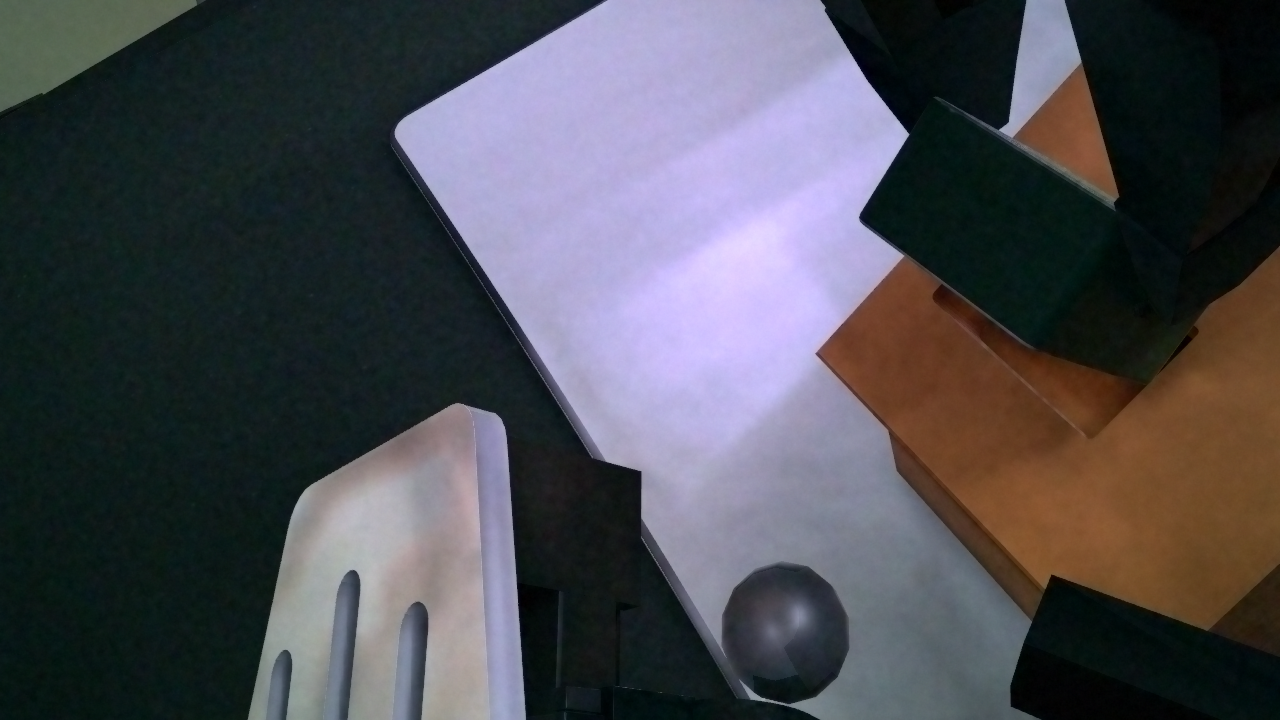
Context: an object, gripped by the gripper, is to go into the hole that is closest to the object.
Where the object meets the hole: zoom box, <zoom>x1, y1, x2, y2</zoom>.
<zoom>680, 30, 1280, 630</zoom>
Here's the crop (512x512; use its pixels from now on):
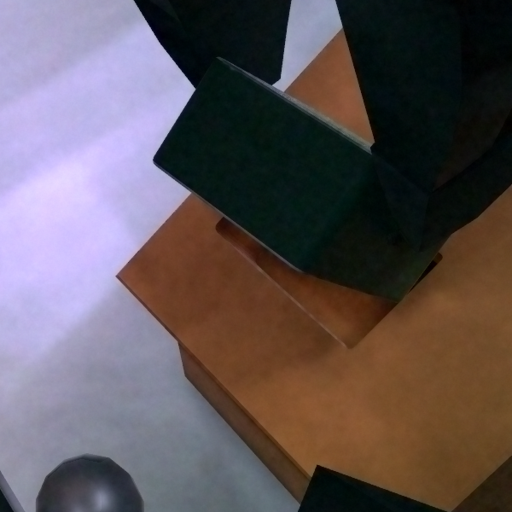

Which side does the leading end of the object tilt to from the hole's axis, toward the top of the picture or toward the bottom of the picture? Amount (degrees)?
5.4° up

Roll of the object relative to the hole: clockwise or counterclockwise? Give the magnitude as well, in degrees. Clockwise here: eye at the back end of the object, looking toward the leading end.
3.7° counterclockwise

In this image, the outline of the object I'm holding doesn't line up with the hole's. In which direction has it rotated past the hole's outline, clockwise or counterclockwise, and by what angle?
Counterclockwise, 3.7°.

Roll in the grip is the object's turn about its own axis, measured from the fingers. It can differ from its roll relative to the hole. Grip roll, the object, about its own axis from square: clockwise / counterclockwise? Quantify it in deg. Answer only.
3.6° counterclockwise

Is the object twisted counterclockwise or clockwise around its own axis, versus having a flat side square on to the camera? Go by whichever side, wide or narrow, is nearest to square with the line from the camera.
clockwise

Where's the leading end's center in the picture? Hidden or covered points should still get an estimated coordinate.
(359, 205)

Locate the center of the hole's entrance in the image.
(320, 241)

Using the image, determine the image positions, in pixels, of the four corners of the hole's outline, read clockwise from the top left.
(294, 139), (445, 255), (349, 352), (212, 228)

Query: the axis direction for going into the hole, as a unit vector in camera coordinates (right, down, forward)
[0.59, 0.30, 0.75]

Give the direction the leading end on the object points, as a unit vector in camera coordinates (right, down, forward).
[0.73, 0.17, 0.67]

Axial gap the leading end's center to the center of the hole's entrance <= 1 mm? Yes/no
no

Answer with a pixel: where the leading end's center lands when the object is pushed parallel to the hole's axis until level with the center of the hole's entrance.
(380, 229)

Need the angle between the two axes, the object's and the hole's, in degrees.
12.0
